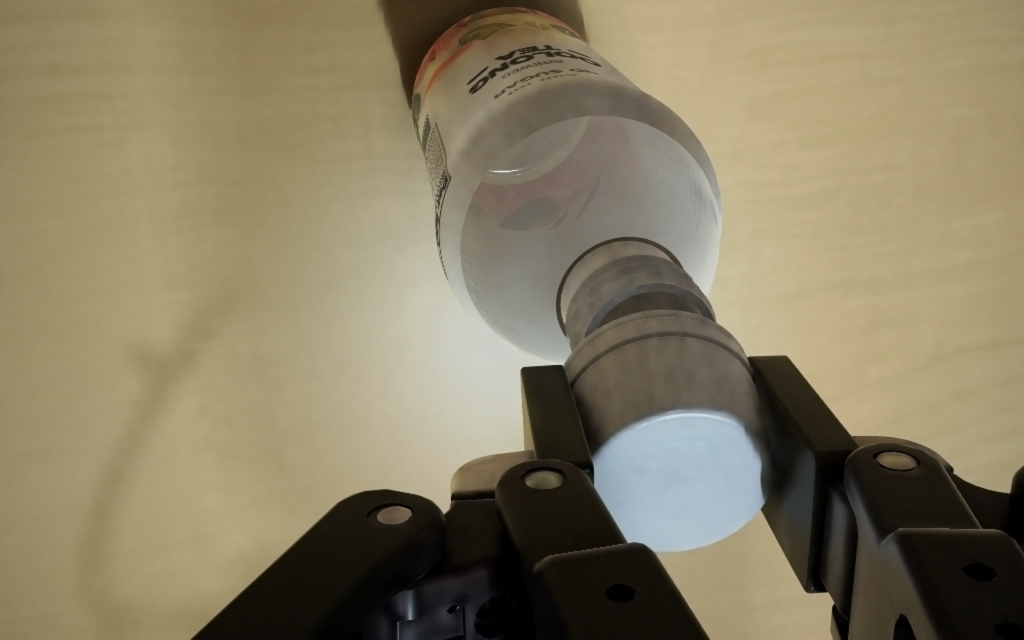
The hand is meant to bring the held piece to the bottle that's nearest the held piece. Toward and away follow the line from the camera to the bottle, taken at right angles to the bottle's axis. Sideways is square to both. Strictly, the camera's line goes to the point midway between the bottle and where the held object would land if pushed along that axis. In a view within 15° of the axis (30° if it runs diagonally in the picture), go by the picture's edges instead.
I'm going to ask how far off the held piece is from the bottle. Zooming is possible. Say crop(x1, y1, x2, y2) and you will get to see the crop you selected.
crop(470, 230, 770, 530)
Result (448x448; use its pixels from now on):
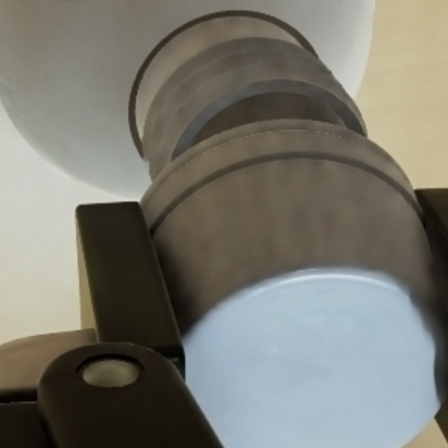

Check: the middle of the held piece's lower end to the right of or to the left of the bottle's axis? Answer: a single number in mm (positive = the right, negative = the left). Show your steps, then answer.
Leading end at (272, 238), bottle at (268, 174)
Gap along the axis ≈ 13.9 mm
Pushed straight on, it lands at (242, 183)
Its miss has a component of 27.0 px to the left
Scale that way ≈ 8.33 px/mm
Offset = 27.0 / 8.33 = 3.2 mm
Answer: -3.2

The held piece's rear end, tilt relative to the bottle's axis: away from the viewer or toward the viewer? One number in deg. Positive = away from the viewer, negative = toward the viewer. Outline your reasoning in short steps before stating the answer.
Leading end at (272, 238)
20 mm back along its center line: (306, 360)
If it were straight, that would be at (324, 334)
The difference has a component of 16.1 px away from the viewer
At about 8.08 px/mm, that's 16.1 / 8.08 = 2.0 mm
Its rear end leans asin(2.0 / 20) = 6° that way, so its leading end points toward the viewer
Answer: 6

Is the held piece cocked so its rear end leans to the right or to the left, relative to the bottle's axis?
left
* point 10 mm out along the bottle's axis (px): (291, 213)
